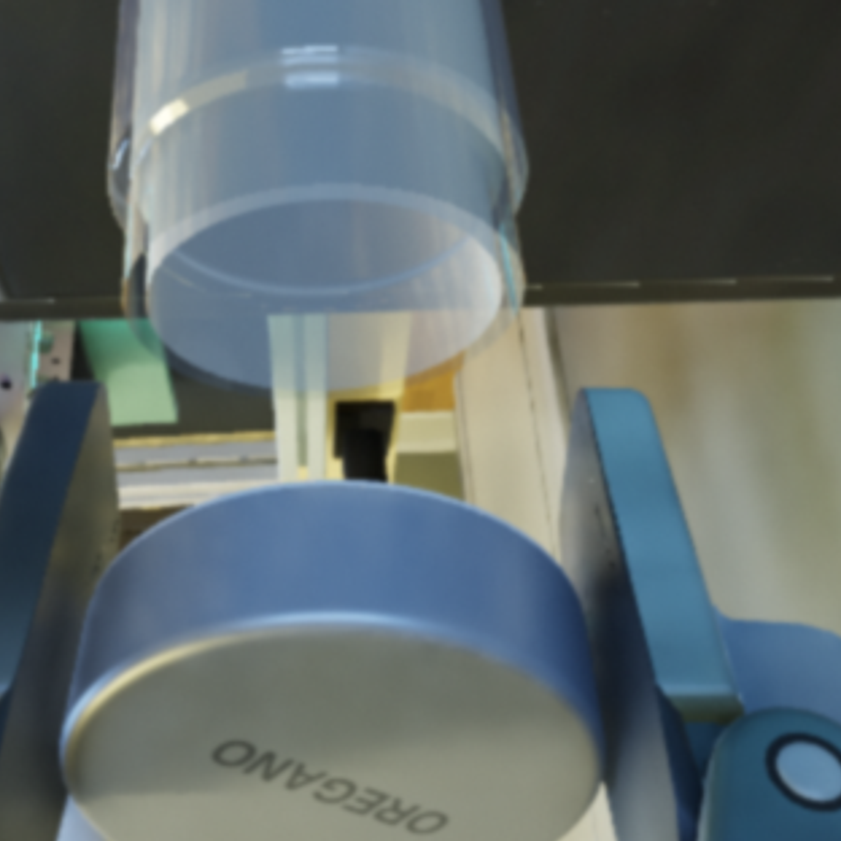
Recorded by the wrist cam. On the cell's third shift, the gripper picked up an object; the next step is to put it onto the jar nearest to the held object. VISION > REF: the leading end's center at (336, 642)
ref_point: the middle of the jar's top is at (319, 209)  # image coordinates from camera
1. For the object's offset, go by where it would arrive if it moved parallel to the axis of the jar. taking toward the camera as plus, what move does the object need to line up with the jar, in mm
+7.8 mm

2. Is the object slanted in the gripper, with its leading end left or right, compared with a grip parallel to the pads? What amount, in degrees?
0°

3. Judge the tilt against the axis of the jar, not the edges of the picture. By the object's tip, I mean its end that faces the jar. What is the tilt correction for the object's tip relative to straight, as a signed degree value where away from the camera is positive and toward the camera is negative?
-18°
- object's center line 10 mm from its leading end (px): (334, 744)
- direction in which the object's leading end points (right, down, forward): [-0.01, -0.63, 0.77]
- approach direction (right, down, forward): [-0.06, -0.84, 0.54]
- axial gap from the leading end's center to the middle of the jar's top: 43.1 mm
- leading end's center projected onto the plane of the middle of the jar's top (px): (319, 252)
